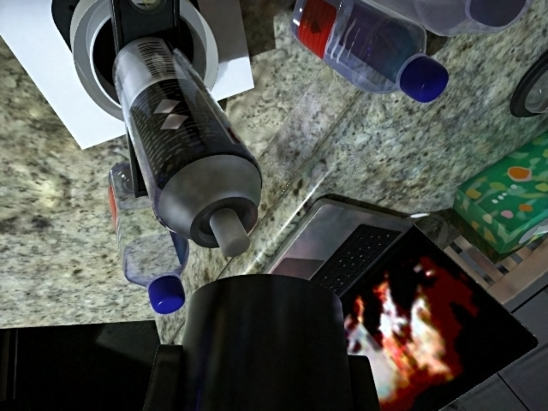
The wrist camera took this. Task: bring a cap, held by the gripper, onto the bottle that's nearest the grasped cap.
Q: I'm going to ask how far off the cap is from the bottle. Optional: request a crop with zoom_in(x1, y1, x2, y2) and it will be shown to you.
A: zoom_in(140, 101, 450, 411)
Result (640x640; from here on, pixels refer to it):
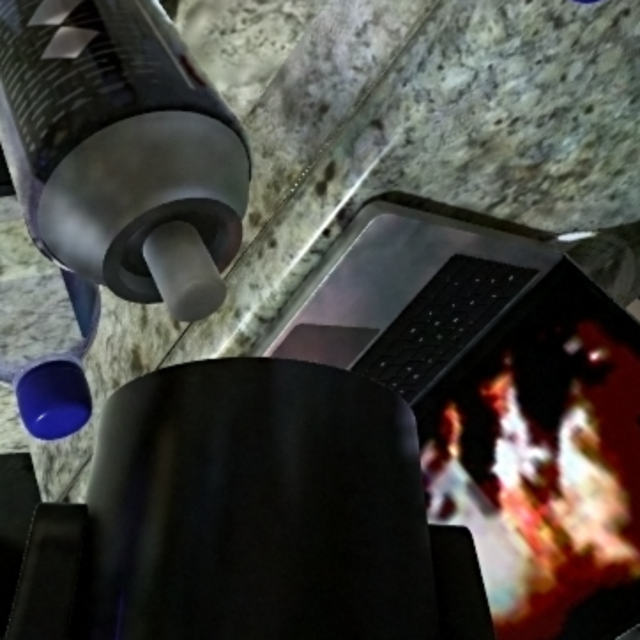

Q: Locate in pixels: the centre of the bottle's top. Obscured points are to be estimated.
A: (199, 304)

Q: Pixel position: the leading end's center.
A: (258, 431)

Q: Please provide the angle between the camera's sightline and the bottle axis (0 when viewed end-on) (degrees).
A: 55

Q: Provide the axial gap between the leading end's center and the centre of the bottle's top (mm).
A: 28

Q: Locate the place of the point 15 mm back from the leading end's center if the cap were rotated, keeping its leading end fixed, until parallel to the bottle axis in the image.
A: (298, 514)

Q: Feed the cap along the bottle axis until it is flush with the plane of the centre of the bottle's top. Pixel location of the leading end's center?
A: (197, 304)

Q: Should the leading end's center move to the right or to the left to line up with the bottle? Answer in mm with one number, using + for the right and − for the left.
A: 0

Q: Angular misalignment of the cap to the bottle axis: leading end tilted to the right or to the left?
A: right

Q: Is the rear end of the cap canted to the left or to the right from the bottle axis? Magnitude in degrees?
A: 26 degrees left
